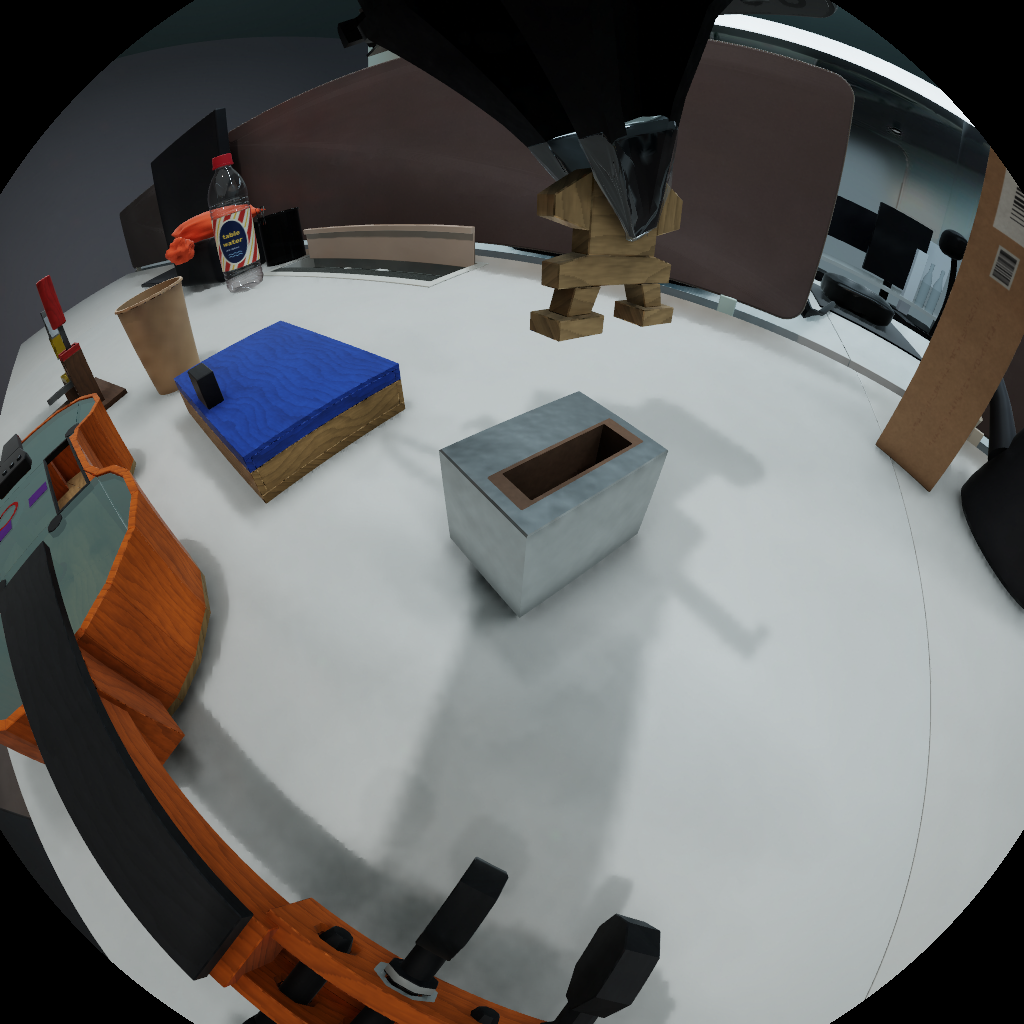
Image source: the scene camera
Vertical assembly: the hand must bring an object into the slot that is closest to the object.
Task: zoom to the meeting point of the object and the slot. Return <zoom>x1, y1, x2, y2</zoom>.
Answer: <zoom>300, 150, 820, 670</zoom>
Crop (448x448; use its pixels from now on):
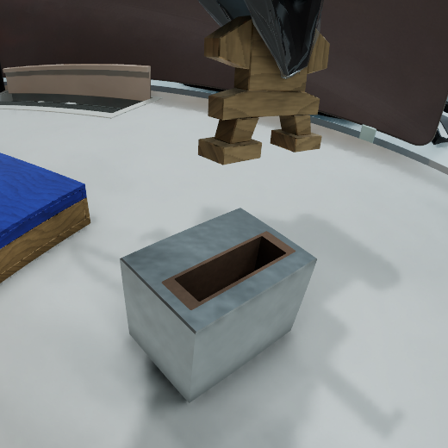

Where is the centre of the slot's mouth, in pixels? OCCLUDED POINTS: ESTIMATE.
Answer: (234, 264)

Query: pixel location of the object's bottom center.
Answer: (265, 150)

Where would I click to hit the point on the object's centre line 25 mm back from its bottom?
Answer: (273, 73)

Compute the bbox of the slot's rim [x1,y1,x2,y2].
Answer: [174, 235, 286, 302]

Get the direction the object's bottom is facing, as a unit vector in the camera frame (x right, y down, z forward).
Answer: [-0.01, 0.74, 0.67]

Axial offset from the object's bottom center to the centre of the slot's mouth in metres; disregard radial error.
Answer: 0.0523 m

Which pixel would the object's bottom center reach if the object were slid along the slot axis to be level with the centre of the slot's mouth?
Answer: (244, 272)

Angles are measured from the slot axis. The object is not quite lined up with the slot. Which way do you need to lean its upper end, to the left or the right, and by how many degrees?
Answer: To the right, 2°

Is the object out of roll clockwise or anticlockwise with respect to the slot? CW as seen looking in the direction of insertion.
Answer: Clockwise

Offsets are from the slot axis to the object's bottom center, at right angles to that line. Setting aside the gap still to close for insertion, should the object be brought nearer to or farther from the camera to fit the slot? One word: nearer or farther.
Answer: farther

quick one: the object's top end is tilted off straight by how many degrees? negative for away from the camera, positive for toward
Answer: -5°

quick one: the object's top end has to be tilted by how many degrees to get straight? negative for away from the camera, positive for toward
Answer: +5°

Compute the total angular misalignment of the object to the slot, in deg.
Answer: 6 deg
